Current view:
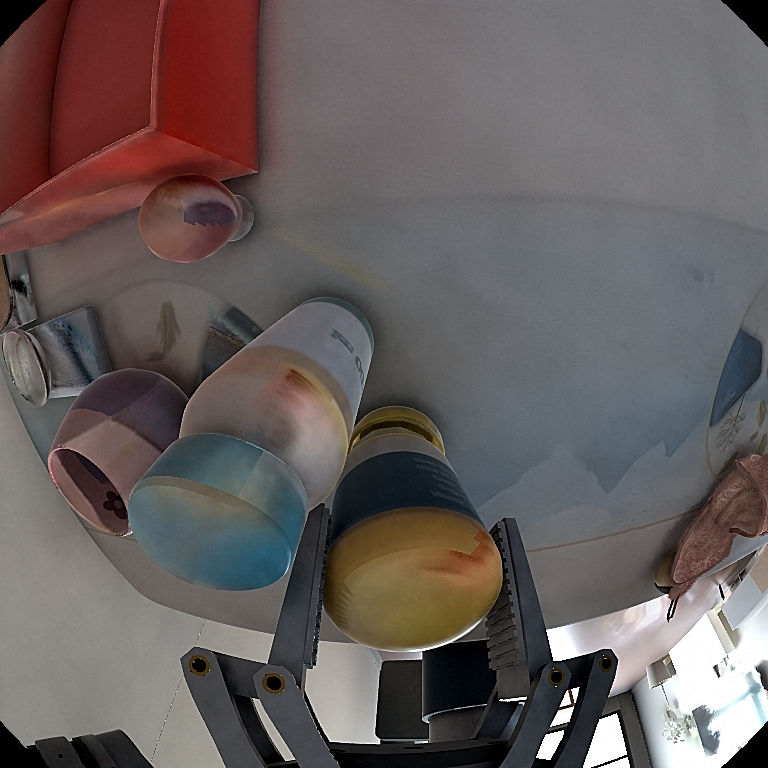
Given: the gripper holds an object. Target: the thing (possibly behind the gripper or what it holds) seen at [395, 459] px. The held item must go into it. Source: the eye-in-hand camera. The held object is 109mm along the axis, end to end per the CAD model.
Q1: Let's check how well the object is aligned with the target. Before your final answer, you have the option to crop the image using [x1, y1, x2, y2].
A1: [190, 398, 560, 768]
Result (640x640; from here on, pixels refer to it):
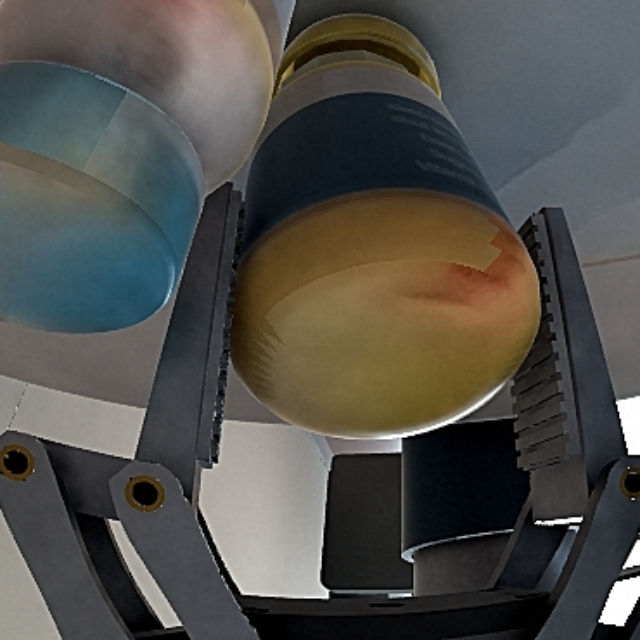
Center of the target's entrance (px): (354, 107)
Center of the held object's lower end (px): (349, 124)
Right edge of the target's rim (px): (433, 110)
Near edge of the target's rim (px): (358, 38)
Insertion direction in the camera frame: [0.06, -0.41, 0.91]
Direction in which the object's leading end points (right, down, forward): [-0.05, -0.20, 0.98]
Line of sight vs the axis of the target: 37 degrees
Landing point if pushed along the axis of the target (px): (350, 102)
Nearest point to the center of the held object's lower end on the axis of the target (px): (353, 129)
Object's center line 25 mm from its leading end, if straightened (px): (346, 175)
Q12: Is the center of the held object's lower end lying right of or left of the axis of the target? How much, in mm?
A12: 2 mm left
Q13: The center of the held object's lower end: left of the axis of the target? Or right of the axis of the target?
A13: Left
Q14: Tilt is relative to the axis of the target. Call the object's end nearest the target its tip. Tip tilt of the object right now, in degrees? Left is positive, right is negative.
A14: +6°
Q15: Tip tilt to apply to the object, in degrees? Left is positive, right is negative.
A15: -6°
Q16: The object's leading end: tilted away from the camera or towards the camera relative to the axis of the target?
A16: Away
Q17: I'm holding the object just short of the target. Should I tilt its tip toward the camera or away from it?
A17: Toward the camera.
